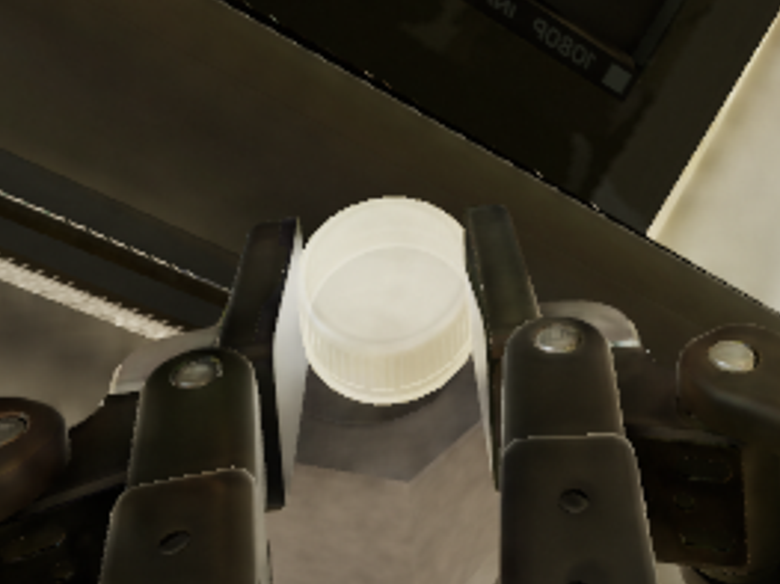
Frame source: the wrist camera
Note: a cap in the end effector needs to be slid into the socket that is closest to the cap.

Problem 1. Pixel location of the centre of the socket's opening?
[371, 352]
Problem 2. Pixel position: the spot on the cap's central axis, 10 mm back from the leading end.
[387, 280]
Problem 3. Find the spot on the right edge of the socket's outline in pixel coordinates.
[462, 341]
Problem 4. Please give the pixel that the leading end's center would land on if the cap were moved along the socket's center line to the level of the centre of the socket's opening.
[393, 360]
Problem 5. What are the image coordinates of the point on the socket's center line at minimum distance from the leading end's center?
[368, 309]
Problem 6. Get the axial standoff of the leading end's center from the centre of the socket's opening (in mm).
8
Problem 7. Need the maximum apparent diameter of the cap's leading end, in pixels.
180
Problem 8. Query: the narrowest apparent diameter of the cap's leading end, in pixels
158
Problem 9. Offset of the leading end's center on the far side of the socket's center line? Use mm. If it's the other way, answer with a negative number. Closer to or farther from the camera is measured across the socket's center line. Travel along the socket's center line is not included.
-2
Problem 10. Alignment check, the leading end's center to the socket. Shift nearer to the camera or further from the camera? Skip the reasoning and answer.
further
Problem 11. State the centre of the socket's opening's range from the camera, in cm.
17.7 cm
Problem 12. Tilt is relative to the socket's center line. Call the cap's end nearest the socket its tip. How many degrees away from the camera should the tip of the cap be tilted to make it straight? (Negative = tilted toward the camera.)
-18.1°
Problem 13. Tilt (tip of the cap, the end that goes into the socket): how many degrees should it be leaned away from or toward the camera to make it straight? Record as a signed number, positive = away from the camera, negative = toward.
-18.1°
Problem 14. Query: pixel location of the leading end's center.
[391, 318]
